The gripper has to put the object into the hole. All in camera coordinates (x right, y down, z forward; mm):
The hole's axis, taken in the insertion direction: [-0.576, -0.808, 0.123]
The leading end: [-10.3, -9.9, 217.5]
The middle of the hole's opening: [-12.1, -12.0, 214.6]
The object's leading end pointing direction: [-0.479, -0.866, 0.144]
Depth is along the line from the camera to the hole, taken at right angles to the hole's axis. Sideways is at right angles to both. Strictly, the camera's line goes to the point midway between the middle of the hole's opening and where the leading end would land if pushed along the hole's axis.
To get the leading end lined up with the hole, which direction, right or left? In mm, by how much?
0 mm

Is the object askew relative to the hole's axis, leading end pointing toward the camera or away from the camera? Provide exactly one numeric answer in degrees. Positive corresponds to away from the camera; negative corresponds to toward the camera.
1

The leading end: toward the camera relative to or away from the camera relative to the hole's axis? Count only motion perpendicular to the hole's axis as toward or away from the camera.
Away

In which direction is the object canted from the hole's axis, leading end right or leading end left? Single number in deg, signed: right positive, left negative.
6
